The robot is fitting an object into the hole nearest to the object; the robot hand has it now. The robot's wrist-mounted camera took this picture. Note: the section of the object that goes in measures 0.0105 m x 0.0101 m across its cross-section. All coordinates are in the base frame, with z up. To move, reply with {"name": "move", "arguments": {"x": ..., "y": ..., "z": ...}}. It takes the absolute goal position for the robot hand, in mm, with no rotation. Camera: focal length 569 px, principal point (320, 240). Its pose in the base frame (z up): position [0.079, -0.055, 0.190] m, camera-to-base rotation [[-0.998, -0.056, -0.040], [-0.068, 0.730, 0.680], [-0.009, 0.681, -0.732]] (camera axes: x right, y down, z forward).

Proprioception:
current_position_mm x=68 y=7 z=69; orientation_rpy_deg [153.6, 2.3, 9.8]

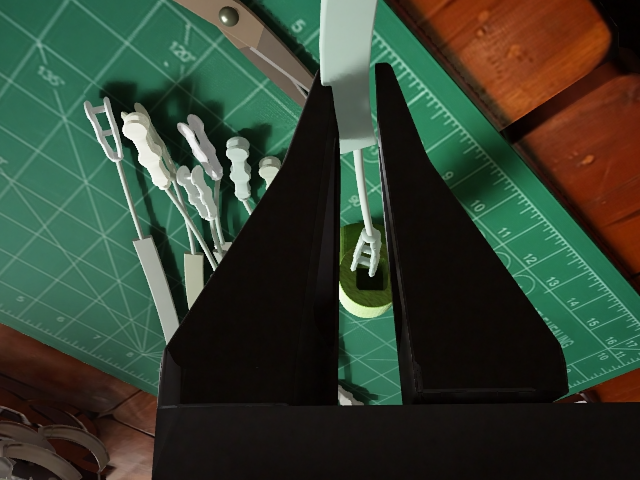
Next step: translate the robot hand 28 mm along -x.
{"name": "move", "arguments": {"x": 40, "y": 7, "z": 69}}
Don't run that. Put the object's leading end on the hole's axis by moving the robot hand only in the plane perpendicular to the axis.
{"name": "move", "arguments": {"x": 64, "y": 8, "z": 70}}
